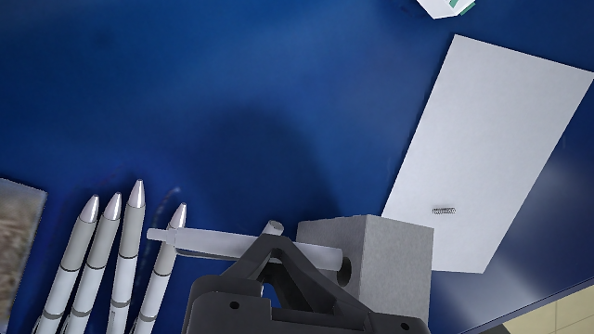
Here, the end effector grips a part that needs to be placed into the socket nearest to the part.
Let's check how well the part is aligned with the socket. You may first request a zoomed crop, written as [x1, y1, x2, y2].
[280, 210, 380, 310]
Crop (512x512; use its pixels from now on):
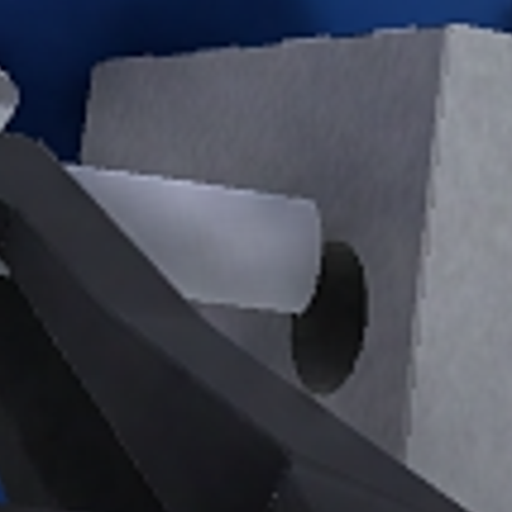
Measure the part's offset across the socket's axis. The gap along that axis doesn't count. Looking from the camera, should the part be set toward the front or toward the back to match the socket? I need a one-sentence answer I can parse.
It should be set toward the front.
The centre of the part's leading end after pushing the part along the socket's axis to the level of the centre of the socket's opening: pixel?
[319, 259]
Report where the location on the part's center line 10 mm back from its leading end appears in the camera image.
[207, 243]
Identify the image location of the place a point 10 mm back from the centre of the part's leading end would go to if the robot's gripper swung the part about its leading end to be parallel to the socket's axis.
[214, 241]
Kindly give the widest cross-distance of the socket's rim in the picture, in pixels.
157
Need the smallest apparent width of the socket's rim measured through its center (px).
77
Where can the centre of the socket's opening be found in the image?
[327, 316]
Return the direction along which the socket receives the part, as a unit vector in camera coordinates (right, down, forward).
[0.91, 0.22, 0.34]
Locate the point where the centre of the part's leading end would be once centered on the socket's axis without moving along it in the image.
[310, 314]
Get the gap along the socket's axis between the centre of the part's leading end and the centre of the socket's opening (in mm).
2
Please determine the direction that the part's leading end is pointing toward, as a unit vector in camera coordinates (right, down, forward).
[0.97, 0.17, 0.19]
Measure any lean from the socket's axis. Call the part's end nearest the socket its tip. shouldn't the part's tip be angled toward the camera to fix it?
no
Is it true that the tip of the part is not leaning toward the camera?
No
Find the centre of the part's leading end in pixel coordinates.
[302, 256]
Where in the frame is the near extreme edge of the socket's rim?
[367, 324]
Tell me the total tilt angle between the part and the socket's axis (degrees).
10.0
